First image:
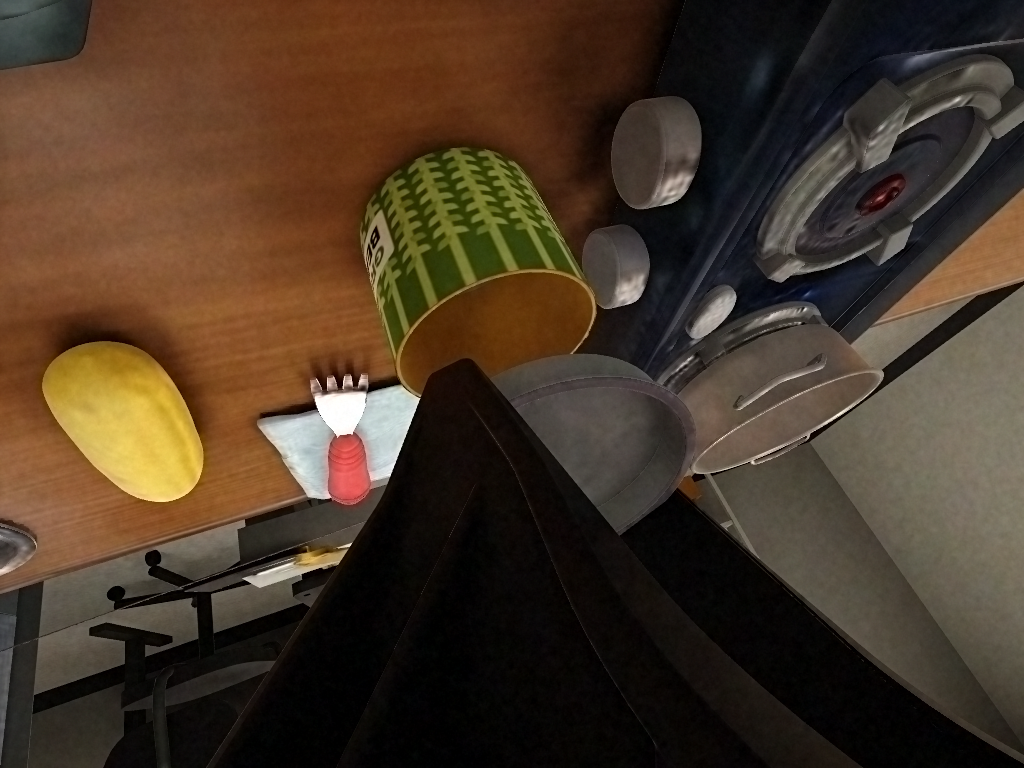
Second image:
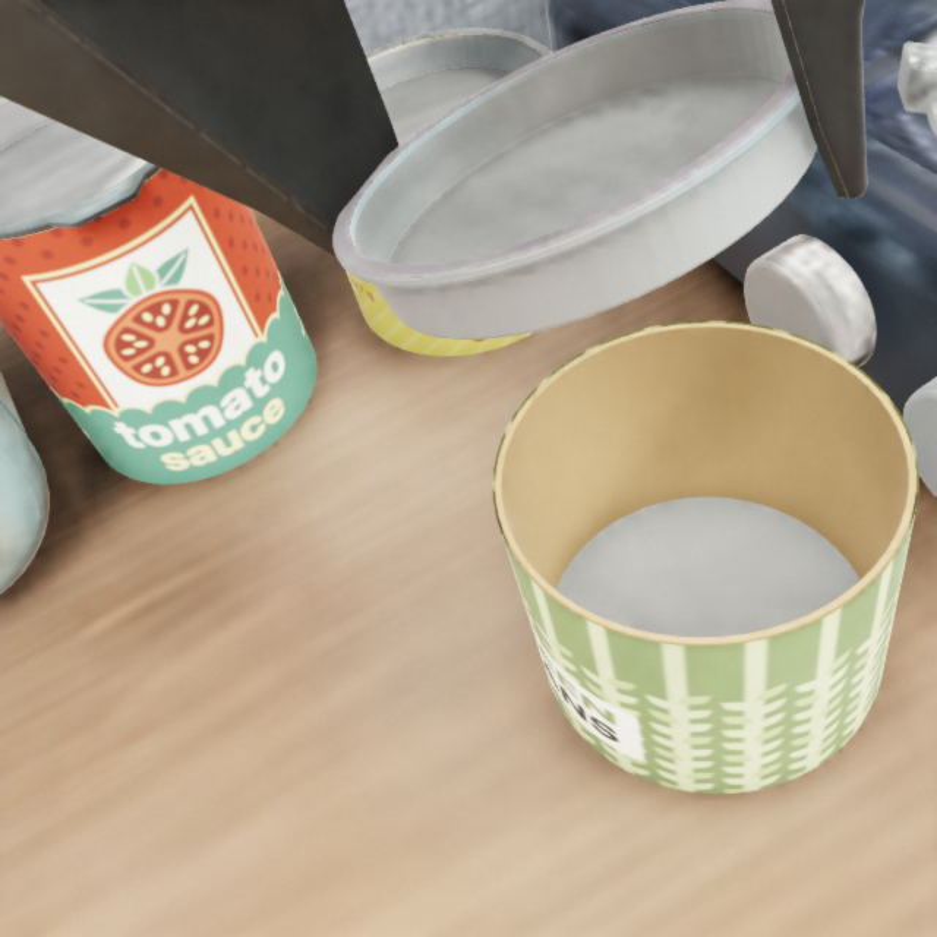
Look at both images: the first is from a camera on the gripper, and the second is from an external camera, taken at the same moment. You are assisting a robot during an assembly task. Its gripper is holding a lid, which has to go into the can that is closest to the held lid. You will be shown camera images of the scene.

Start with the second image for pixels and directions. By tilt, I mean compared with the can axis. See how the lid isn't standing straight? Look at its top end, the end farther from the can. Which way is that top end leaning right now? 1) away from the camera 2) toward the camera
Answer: 1

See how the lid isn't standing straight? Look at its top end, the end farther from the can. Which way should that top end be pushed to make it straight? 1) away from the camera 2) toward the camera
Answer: 2

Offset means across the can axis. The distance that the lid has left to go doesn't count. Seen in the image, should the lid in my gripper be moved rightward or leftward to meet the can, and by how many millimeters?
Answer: Rightward, 11 mm

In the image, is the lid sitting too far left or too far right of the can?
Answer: Left

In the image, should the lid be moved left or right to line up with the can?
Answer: Right

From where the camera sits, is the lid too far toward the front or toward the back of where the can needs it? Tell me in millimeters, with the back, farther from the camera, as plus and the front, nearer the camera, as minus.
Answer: +11 mm

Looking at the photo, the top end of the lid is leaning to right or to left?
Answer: left
